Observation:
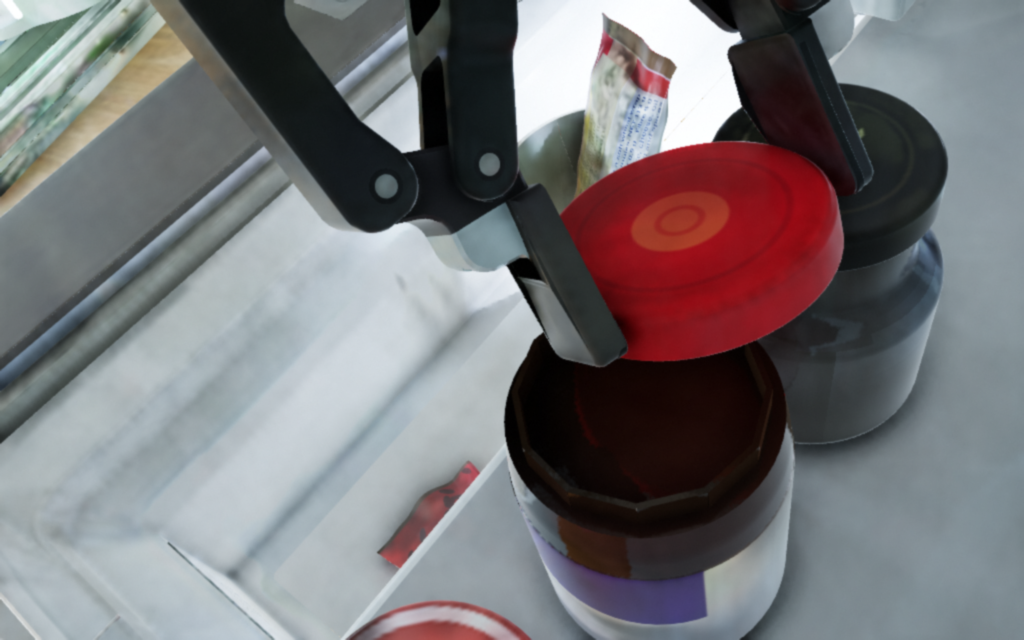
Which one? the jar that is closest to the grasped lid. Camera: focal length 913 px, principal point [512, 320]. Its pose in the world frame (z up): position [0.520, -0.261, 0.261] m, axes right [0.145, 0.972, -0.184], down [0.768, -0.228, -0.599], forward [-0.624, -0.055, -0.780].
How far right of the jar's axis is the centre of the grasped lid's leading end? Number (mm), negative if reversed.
13.9

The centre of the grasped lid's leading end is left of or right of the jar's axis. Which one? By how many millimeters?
13.9 mm right

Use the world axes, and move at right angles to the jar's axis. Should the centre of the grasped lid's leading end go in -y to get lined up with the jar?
yes

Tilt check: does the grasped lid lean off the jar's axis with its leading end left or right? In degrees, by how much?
9.1° right

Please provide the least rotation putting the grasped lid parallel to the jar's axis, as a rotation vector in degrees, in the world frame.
[-7, 14, 0]

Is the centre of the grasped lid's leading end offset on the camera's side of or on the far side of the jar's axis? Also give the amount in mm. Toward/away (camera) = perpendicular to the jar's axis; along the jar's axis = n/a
22.0 mm to the far side

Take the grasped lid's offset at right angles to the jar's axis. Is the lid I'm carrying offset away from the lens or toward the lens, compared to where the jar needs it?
It's offset away from the lens.

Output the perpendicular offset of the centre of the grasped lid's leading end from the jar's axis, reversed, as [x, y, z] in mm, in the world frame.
[19.2, -17.5, 0.0]

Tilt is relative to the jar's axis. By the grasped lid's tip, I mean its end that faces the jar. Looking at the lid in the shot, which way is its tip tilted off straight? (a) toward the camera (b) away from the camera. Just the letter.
a

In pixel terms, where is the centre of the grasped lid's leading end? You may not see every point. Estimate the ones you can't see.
[690, 260]

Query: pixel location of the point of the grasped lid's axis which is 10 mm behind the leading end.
[680, 224]

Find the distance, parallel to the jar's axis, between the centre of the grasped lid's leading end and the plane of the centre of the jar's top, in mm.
16.5 mm

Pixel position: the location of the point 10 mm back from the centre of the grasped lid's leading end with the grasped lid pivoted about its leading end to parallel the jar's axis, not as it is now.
[688, 229]

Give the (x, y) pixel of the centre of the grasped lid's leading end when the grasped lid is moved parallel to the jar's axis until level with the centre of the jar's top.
[692, 306]
